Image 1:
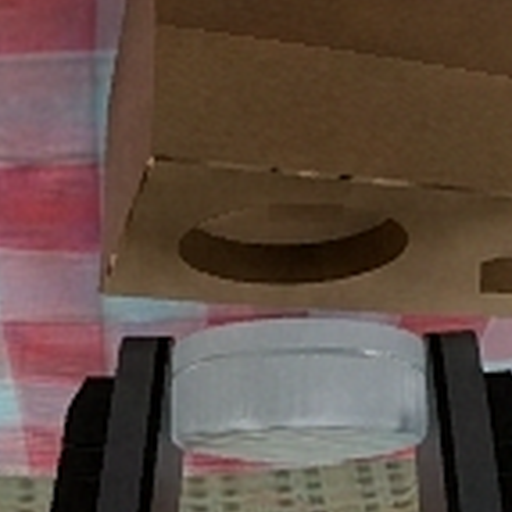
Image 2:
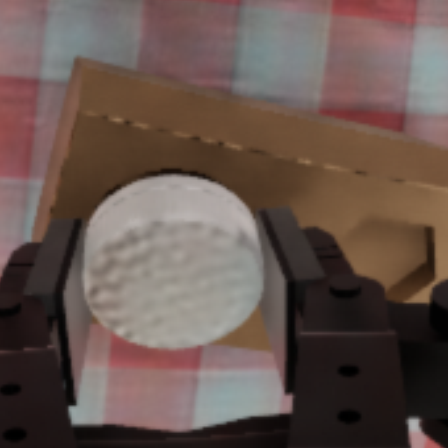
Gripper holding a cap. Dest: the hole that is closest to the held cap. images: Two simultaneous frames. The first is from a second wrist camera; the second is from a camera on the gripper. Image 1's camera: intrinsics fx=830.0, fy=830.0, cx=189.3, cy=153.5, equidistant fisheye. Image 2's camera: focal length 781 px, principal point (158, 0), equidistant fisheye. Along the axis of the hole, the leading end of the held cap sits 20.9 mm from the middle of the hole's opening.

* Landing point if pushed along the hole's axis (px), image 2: (166, 188)
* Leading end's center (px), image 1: (298, 353)
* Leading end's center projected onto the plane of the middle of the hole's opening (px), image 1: (294, 217)
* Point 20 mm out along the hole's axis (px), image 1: (297, 368)
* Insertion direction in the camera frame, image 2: [-0.04, -0.37, 0.93]
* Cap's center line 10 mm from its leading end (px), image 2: (173, 277)
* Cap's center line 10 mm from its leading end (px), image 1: (299, 423)
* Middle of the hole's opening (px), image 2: (168, 235)
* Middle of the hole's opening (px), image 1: (293, 249)
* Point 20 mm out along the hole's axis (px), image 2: (173, 292)

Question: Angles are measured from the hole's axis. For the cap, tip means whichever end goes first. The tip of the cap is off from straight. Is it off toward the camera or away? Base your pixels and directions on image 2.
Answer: away

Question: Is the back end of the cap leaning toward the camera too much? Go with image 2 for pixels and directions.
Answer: Yes

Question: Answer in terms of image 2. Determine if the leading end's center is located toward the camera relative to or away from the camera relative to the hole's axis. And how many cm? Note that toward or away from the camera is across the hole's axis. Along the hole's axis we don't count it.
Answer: Toward, 1.4 cm

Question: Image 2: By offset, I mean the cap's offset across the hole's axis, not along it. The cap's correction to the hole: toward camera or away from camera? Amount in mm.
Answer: Away from camera, 14 mm.
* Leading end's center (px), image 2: (171, 246)

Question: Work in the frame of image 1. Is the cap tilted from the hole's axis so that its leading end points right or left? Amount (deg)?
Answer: Right, 1 degree

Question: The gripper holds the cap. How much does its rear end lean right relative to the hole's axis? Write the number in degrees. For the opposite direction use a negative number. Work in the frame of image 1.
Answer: -1
